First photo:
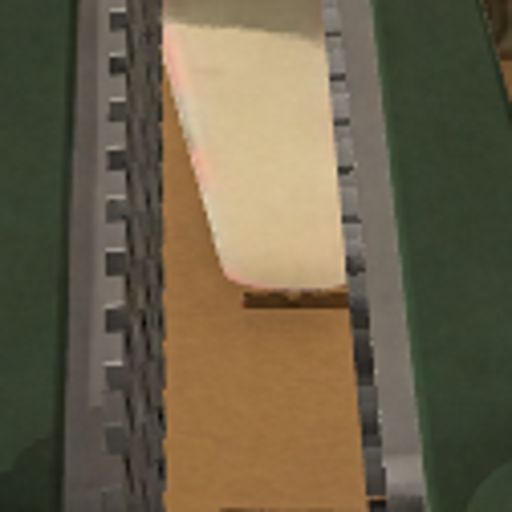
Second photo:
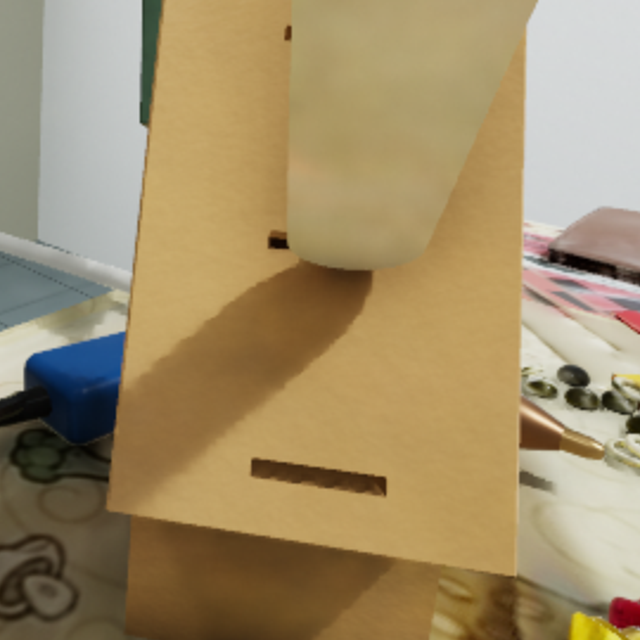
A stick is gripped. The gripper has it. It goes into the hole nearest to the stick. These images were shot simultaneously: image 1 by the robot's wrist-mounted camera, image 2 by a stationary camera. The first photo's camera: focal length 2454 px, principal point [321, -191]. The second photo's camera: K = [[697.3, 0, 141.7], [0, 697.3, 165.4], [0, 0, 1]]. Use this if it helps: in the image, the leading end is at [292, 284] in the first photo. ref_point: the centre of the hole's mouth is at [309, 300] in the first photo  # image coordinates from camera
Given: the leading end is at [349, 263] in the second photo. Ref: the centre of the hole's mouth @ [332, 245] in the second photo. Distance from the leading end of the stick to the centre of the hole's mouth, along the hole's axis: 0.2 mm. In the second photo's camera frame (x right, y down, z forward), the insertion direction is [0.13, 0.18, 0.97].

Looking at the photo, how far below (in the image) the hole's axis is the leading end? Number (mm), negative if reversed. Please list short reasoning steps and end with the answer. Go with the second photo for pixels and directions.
Leading end at [349, 263], hole at [332, 245]
Gap along the axis ≈ 0.2 mm
Pushed straight in, it lands at [349, 263]
Its miss has a component of 18.5 px down in the image
Scale that way ≈ 8.39 px/mm
Offset = 18.5 / 8.39 = 2.2 mm
Answer: +2.2
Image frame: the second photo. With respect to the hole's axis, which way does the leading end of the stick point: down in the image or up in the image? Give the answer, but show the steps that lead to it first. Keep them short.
Leading end at [349, 263]
30 mm back along its center line: [378, 130]
If it were straight, that would be at [410, 247]
The difference has a component of 120.4 px up in the image
At about 12.39 px/mm, that's 120.4 / 12.39 = 9.7 mm
Its rear end leans asin(9.7 / 30) = 19° that way, so its leading end points down in the image
Answer: down
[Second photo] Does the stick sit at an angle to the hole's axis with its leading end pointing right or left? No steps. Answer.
right
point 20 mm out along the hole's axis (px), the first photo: [289, 199]
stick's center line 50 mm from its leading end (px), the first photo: [269, 157]
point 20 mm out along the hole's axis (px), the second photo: [361, 230]
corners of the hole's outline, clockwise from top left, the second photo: [269, 230], [398, 242], [397, 260], [268, 247]
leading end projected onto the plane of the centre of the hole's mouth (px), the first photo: [292, 285]
